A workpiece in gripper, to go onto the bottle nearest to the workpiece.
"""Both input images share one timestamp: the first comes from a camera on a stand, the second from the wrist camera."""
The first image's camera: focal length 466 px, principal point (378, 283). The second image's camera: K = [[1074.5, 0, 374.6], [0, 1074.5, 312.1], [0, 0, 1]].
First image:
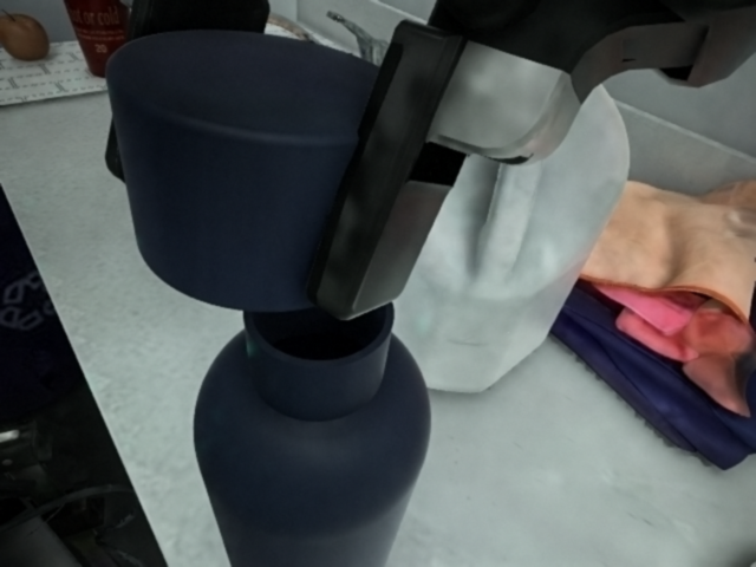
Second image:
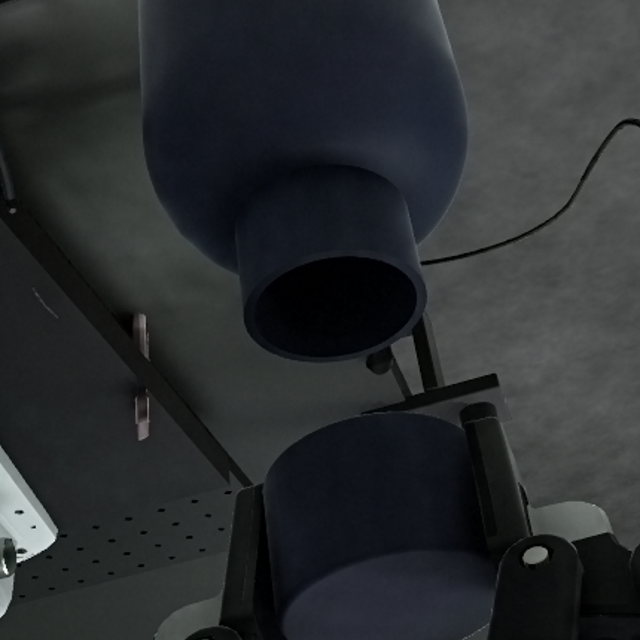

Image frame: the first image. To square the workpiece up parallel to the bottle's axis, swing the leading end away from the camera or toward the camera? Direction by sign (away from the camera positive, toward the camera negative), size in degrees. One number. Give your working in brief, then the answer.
Leading end at (267, 233)
20 mm back along its center line: (270, 126)
If it were straight, that would be at (260, 128)
The difference has a component of 2.1 px away from the camera
At about 2.92 px/mm, that's 2.1 / 2.92 = 0.7 mm
Its rear end leans asin(0.7 / 20) = 2° that way, so its leading end points toward the camera
Final answer: 2

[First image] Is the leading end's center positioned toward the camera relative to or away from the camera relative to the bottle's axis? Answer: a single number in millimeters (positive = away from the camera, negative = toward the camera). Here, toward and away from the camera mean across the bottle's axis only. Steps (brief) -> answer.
The first image: leading end at (267, 233), bottle at (320, 307)
The second image: leading end at (372, 475), bottle at (336, 309)
Let g be the gap along the axis, d the offset away from the first image's camera, and s the offset to the right in the first image
s ≈ -10.7 mm
In the first image it looks 13.1 mm out along the axis: 0.69 g + 0.72 d + 0.05 s = 13.1
In the second image it looks 32.5 mm out along the axis: 0.8 g - 0.35 d - 0.49 s = 32.5
Solving: g = 29.8 mm, d = -9.7 mm
Final answer: -9.7

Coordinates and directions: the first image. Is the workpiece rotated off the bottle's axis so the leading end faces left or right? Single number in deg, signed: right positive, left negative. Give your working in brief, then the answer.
Leading end at (267, 233)
20 mm back along its center line: (270, 126)
If it were straight, that would be at (260, 128)
The difference has a component of 9.6 px right
At about 6.71 px/mm, that's 9.6 / 6.71 = 1.4 mm
Its rear end leans asin(1.4 / 20) = 4° that way, so its leading end points left
Final answer: -4

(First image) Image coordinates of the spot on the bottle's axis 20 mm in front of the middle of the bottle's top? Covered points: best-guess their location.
(322, 242)

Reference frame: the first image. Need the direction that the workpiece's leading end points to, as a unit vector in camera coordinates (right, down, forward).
[-0.18, 0.75, 0.64]

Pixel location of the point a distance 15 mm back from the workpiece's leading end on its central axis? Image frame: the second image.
(385, 544)

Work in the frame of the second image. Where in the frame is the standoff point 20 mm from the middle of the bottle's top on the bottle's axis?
(350, 394)

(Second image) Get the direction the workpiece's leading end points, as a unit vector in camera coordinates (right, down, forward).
[-0.16, -0.74, 0.65]

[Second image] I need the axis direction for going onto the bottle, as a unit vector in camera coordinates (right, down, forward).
[-0.15, -0.79, 0.59]

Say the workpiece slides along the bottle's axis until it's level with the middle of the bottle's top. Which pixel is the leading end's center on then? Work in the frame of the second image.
(351, 349)

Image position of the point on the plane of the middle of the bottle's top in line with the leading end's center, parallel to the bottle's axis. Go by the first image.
(274, 339)
